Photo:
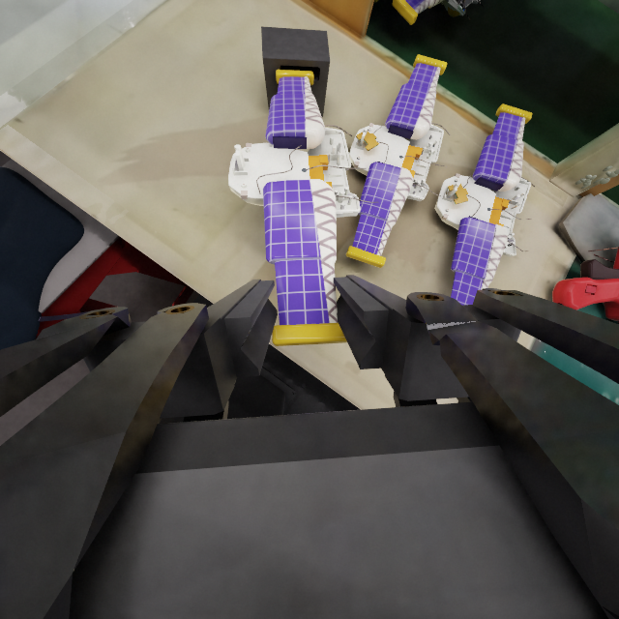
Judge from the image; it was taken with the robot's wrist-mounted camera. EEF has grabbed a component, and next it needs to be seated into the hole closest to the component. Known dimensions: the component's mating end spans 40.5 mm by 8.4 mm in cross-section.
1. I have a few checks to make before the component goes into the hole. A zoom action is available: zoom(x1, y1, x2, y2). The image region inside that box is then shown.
zoom(160, 40, 370, 250)
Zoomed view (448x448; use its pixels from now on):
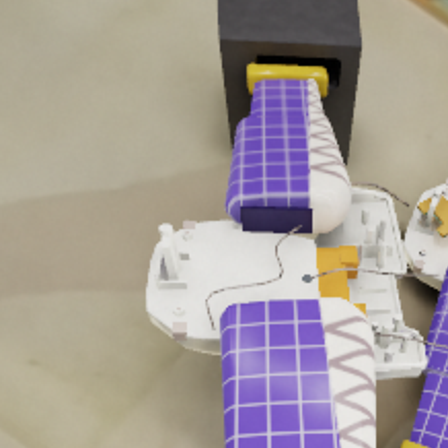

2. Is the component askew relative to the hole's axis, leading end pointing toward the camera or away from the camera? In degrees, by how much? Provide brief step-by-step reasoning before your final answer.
If it were straight, the component would be seen about 31° from end-on
It's seen about 17° from end-on
Its tail end leans 31 - 17 = 14° toward the camera, so its leading end points away from the camera
So: 14° away

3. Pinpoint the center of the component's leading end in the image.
(287, 76)

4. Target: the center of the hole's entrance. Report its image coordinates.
(298, 72)

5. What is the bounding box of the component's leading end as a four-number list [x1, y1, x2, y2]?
[246, 62, 326, 90]

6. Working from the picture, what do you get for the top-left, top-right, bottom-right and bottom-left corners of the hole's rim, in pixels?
(254, 54), (341, 58), (338, 89), (256, 85)

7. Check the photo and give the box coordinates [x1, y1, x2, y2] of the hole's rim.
[254, 54, 341, 89]

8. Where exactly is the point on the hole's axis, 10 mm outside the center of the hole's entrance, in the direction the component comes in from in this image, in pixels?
(299, 88)

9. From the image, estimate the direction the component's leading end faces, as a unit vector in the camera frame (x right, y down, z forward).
[-0.06, -0.93, 0.37]

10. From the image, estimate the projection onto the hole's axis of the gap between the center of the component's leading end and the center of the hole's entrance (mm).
1.8

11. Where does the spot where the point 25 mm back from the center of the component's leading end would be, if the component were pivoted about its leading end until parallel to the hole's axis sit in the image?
(290, 116)

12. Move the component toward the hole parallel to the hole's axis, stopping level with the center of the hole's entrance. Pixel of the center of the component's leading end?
(287, 73)
